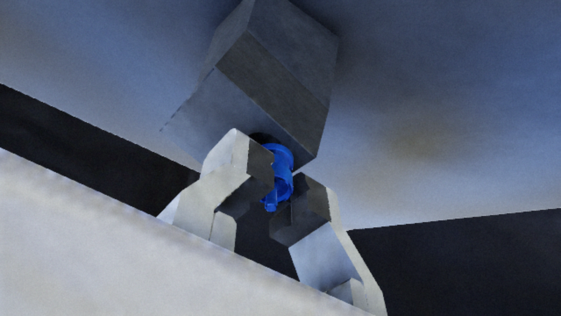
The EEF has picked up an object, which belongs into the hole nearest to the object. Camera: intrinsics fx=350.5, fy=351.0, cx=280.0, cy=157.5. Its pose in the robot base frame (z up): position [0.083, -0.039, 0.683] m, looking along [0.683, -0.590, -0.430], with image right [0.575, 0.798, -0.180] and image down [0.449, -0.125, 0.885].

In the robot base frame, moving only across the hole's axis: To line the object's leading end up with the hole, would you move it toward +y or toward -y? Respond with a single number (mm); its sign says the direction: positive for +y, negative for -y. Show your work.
Move to the right ≈ -3.7 mm, along [0.73, 0.66, 0.17]
Move further from the camera ≈ 1.3 mm, along [0.58, -0.73, 0.36]
y: -3.7 × 0.66 + 1.3 × -0.73 = -3.4 mm
Final answer: -3.4
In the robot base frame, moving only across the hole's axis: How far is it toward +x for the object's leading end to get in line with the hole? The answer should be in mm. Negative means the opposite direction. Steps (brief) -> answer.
Move to the right ≈ -3.7 mm, along [0.73, 0.66, 0.17]
Move further from the camera ≈ 1.3 mm, along [0.58, -0.73, 0.36]
x: -3.7 × 0.73 + 1.3 × 0.58 = -1.9 mm
Final answer: -1.9
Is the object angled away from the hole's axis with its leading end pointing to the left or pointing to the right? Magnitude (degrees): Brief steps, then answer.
Leading end at (272, 158)
20 mm back along its center line: (271, 202)
If it were straight, that would be at (255, 200)
The difference has a component of 15.6 px to the right
At about 3.32 px/mm, that's 15.6 / 3.32 = 4.7 mm
Its tail end leans asin(4.7 / 20) = 14° that way, so its leading end points to the left
Final answer: left, 14°
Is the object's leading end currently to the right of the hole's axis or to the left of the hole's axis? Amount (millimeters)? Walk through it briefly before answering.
Leading end at (272, 158), hole at (263, 151)
Gap along the axis ≈ 3.3 mm
Pushed straight in, it lands at (274, 152)
Its miss has a component of 10.6 px to the right
Scale that way ≈ 2.84 px/mm
Offset = 10.6 / 2.84 = 3.7 mm
Final answer: right, 3.7 mm
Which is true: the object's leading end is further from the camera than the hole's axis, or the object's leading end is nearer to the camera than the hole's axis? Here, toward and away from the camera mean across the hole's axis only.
nearer
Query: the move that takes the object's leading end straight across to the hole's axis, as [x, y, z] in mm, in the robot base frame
[-2.0, -3.4, -0.2]
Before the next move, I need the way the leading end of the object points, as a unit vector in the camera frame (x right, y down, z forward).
[0.00, -0.66, 0.75]
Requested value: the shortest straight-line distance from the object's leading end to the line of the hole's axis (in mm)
3.9 mm
